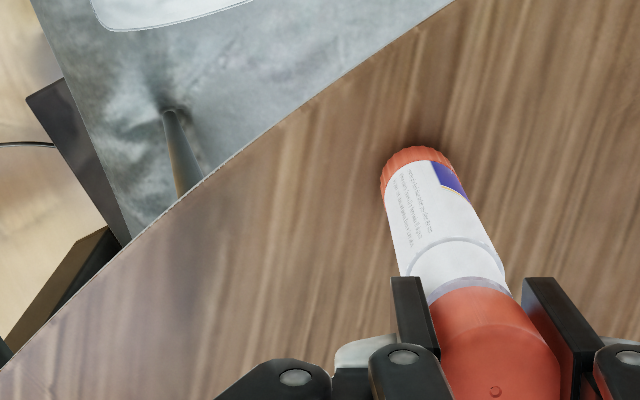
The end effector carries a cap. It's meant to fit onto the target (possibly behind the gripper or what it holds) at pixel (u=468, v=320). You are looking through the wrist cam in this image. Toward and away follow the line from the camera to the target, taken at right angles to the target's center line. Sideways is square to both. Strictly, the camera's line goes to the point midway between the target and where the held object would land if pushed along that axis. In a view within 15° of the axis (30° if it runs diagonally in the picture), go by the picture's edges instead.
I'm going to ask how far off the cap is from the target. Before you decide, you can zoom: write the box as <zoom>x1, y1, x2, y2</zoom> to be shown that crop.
<zoom>360, 180, 580, 400</zoom>
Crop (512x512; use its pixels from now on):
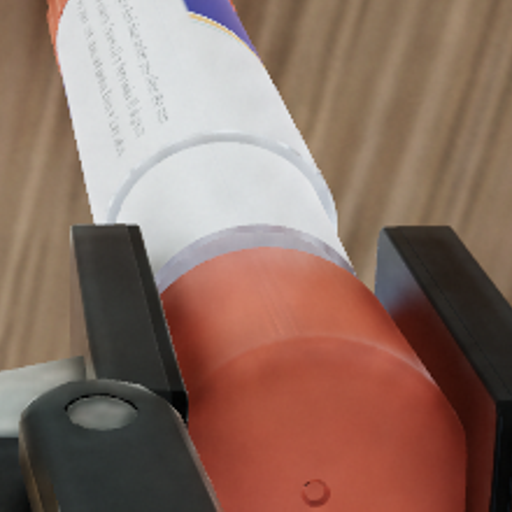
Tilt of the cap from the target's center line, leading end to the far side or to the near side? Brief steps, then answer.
Leading end at [264, 378]
20 mm back along its center line: [302, 464]
If it were straight, that would be at [310, 504]
The difference has a component of 37.5 px to the near side
At about 9.71 px/mm, that's 37.5 / 9.71 = 3.9 mm
Its rear end leans asin(3.9 / 20) = 11° that way, so its leading end points to the far side
So: far side
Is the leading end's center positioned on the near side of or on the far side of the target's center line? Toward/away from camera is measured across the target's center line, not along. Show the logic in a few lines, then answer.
Leading end at [264, 378], target at [251, 328]
Gap along the axis ≈ 4.7 mm
Pushed straight on, it lands at [255, 353]
Its miss has a component of 24.8 px to the far side
Scale that way ≈ 8.67 px/mm
Offset = 24.8 / 8.67 = 2.9 mm
So: far side
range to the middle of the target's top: 17.2 cm
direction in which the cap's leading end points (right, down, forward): [0.05, -0.17, 0.98]
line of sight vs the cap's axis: 23°
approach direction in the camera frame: [0.00, -0.36, 0.93]
